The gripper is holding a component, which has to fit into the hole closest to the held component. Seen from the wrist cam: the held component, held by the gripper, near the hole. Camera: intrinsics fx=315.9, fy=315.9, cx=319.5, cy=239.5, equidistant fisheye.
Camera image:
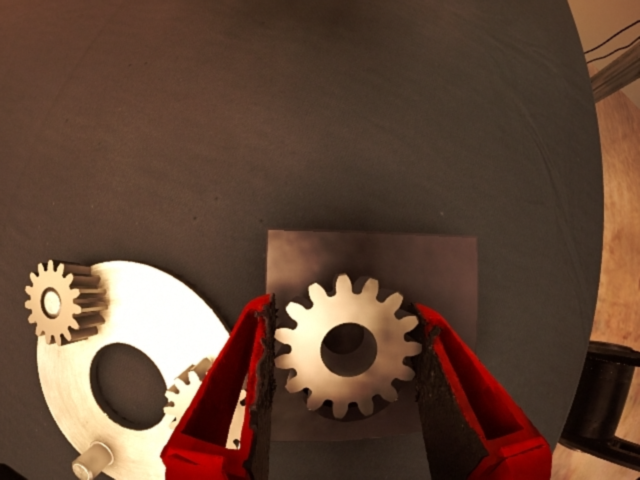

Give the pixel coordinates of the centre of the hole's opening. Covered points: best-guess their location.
(352, 371)

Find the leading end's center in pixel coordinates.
(342, 333)

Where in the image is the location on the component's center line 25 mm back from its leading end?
(348, 350)

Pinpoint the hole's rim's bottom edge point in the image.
(351, 422)

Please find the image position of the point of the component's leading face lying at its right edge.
(401, 332)

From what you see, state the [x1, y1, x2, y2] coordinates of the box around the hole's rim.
[295, 315, 406, 421]

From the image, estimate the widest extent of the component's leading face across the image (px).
118 px

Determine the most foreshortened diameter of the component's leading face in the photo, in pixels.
114 px

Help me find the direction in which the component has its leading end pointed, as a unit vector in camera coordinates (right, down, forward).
[0.01, 0.11, 0.99]

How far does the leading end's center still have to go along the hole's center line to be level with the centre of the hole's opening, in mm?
13.9 mm

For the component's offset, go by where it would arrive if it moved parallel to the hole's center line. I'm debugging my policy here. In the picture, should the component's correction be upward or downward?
Downward

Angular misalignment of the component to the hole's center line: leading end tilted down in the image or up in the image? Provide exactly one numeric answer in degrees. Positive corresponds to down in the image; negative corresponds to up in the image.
-1

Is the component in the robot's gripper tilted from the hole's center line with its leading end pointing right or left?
Right

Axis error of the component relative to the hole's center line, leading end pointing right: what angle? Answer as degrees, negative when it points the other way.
+6
